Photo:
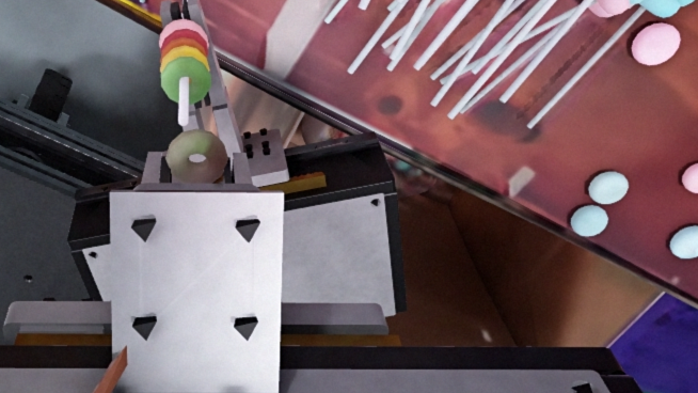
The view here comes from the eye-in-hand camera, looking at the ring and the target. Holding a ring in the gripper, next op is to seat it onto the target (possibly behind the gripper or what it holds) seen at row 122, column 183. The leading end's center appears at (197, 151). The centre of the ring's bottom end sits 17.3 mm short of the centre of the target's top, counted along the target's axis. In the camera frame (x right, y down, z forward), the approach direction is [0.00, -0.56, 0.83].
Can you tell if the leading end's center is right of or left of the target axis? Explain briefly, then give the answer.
Leading end at (197, 151), target at (183, 122)
Gap along the axis ≈ 17.3 mm
Pushed straight on, it lands at (197, 123)
Its miss has a component of 14.4 px right
Scale that way ≈ 3.11 px/mm
Offset = 14.4 / 3.11 = 4.6 mm
Answer: Right
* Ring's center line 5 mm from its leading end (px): (197, 160)
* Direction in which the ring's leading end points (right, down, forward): [0.00, -0.56, 0.83]
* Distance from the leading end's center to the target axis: 4.6 mm
